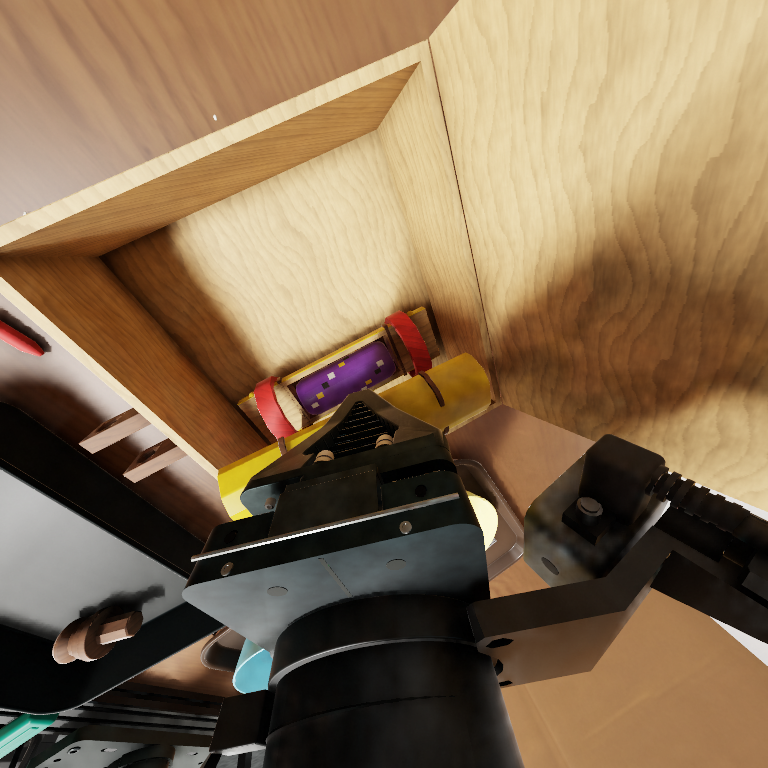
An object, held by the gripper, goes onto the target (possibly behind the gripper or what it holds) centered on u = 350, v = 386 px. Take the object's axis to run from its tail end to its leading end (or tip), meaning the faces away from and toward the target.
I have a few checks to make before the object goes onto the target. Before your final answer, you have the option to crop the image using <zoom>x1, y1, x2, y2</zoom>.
<zoom>180, 150, 620, 590</zoom>
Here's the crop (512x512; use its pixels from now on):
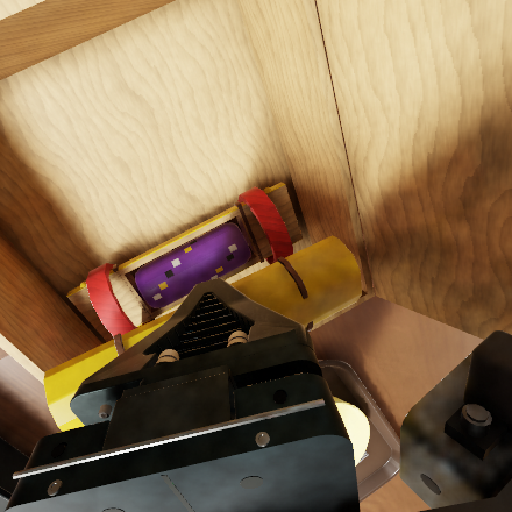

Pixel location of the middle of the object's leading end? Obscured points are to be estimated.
(216, 327)

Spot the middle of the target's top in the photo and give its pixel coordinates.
(198, 274)

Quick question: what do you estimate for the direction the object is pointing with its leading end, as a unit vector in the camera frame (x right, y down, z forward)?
[-0.39, -0.40, 0.83]

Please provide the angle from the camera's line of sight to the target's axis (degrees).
27.3°

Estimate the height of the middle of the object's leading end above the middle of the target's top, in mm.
40.1 mm

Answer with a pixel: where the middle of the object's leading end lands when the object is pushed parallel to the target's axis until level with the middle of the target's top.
(202, 291)

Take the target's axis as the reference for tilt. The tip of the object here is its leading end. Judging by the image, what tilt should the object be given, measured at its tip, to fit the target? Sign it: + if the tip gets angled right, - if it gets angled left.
5.7°

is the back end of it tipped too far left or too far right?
right

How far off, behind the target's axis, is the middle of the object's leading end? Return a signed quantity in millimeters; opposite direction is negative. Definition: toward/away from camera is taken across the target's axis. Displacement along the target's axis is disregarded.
11.7

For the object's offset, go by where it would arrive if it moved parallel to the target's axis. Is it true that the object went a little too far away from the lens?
Yes

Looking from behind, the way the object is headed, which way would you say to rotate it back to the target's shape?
Counterclockwise.
